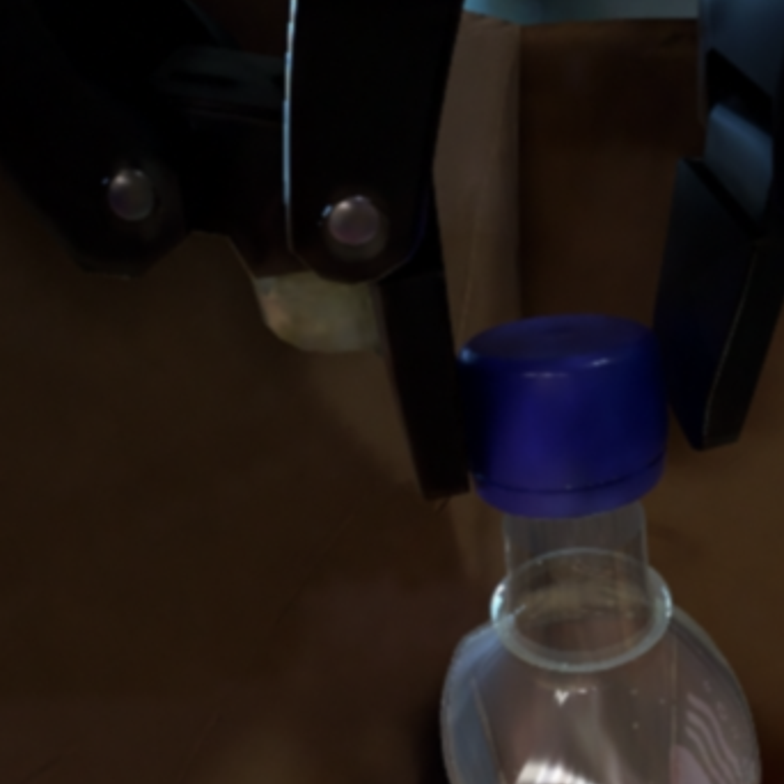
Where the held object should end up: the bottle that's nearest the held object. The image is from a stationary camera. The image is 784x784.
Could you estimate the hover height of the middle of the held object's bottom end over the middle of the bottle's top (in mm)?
8.2
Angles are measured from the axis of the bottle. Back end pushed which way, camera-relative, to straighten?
Toward the camera.
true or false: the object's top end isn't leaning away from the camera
false
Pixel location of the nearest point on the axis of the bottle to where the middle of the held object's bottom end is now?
[570, 470]
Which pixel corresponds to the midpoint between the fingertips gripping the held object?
[566, 430]
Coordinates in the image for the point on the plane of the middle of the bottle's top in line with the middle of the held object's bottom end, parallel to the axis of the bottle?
[572, 517]
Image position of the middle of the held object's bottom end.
[569, 472]
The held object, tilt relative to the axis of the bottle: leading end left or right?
right
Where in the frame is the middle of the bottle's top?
[573, 515]
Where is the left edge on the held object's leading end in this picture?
[473, 481]
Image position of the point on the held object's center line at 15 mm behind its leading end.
[560, 379]
